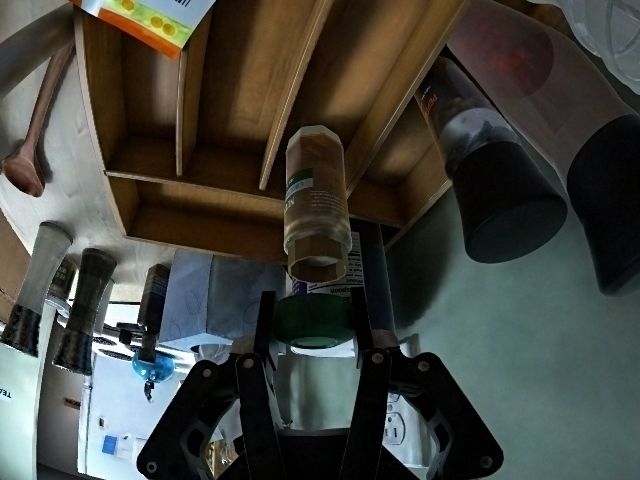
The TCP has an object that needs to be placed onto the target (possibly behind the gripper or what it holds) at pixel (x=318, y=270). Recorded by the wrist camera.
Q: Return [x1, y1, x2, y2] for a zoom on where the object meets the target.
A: [230, 210, 400, 380]
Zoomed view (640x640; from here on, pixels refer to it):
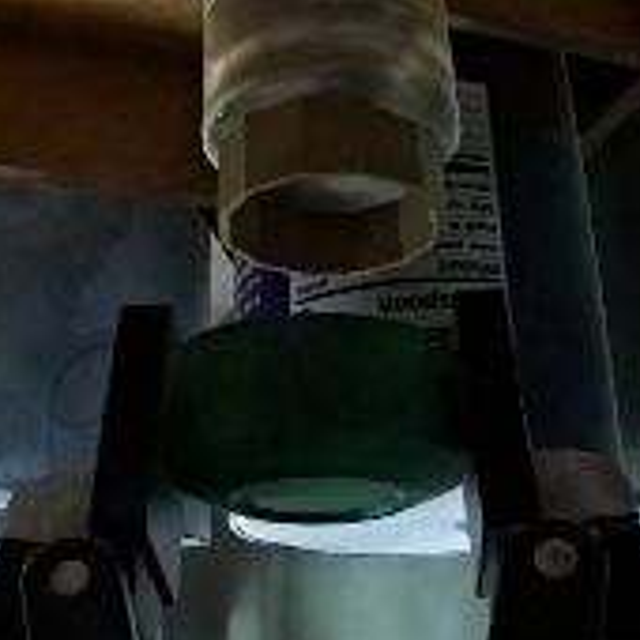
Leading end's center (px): (316,371)
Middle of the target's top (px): (331,229)
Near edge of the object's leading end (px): (313,310)
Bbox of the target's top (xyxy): [217, 172, 446, 277]
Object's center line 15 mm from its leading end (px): (318,477)
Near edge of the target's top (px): (331,170)
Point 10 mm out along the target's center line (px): (333,289)
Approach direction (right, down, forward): [-0.03, -0.84, 0.55]
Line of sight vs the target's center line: 63°
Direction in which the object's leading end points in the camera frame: [-0.02, -0.82, 0.57]
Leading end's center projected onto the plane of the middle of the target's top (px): (313,208)

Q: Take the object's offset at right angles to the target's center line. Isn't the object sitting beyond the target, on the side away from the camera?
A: No

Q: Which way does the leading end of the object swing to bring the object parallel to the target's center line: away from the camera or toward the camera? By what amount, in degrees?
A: Toward, 1°
